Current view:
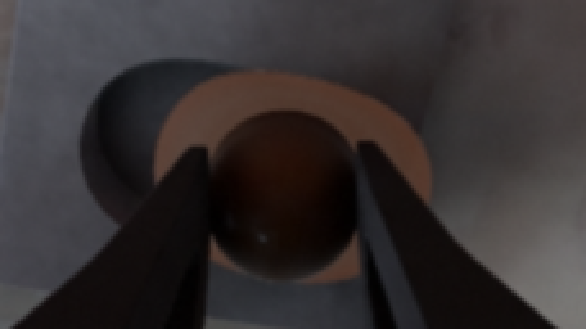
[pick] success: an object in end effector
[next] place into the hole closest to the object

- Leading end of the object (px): (294, 173)
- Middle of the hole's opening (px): (218, 159)
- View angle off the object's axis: 28°
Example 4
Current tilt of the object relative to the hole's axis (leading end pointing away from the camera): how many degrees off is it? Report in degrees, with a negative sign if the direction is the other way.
4
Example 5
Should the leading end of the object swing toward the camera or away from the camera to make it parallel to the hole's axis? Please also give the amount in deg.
Toward, 4°
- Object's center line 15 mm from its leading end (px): (294, 222)
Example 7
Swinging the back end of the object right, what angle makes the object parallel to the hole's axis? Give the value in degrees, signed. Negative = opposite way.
1
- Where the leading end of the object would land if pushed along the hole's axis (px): (293, 160)
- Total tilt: 5°
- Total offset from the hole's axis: 0.0140 m
